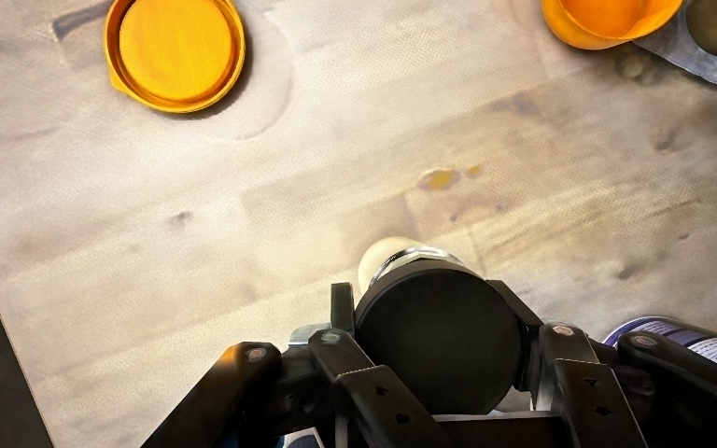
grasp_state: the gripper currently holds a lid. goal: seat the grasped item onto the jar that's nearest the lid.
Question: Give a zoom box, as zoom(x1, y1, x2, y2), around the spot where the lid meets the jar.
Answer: zoom(250, 158, 540, 448)
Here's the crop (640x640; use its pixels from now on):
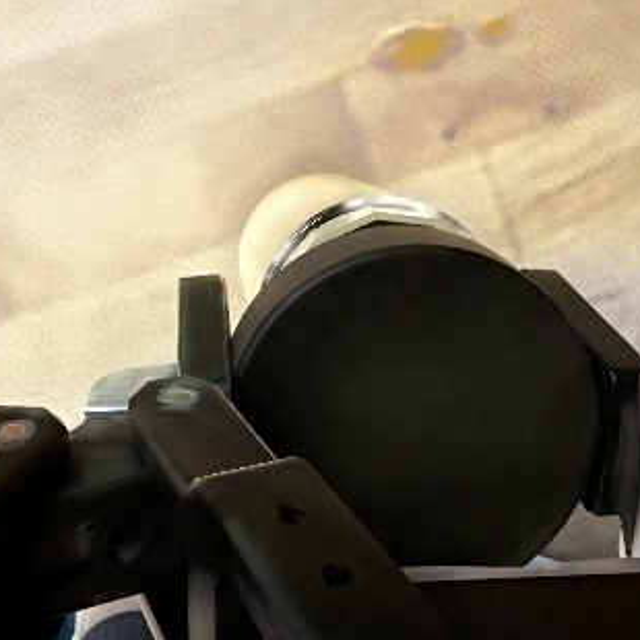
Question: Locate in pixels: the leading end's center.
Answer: (394, 396)
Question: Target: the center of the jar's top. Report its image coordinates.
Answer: (392, 333)
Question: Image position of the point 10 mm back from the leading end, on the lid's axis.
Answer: (410, 424)
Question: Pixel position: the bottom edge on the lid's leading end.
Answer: (390, 561)
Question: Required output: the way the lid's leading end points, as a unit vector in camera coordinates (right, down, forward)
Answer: [-0.05, -0.13, 0.99]
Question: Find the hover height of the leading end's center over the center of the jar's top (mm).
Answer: 37.5 mm
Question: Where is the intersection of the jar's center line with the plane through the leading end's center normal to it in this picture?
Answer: (441, 392)
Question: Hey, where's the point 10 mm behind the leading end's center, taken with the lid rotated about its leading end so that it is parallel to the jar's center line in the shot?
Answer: (409, 417)
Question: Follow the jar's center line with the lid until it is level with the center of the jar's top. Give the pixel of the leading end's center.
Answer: (355, 336)
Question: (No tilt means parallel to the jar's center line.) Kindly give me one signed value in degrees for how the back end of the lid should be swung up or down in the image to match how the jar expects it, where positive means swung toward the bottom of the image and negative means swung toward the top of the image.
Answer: -5°
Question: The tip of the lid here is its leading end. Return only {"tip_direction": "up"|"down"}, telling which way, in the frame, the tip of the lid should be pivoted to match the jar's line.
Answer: {"tip_direction": "down"}
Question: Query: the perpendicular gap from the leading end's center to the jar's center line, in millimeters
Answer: 6.7 mm
